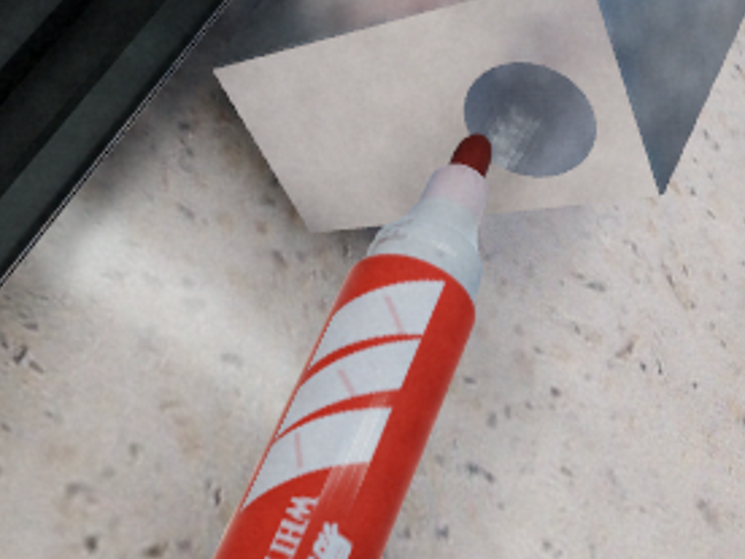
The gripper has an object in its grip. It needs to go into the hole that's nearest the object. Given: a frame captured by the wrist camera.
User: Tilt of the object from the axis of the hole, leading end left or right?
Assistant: left

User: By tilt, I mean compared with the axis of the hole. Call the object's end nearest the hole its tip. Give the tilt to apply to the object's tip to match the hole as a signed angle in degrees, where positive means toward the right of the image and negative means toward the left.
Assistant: +4.9°

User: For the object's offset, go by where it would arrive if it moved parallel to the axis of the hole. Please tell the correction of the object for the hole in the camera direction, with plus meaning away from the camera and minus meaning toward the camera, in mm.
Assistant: -4.1 mm

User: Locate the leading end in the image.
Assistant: (480, 138)

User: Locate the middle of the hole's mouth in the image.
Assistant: (528, 122)

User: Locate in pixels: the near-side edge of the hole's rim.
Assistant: (558, 71)

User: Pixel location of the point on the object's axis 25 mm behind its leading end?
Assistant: (413, 292)

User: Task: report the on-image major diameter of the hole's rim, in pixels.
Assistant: 137

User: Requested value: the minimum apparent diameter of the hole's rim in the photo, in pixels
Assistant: 110

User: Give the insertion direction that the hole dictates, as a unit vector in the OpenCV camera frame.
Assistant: [0.47, -0.79, 0.39]

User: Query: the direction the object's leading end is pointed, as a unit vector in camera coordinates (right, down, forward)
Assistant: [0.40, -0.83, 0.39]

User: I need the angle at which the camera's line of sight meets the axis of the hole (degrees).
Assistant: 42.5

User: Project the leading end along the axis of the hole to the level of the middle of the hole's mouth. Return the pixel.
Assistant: (485, 130)

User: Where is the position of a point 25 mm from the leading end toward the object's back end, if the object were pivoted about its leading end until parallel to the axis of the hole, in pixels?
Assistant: (396, 283)
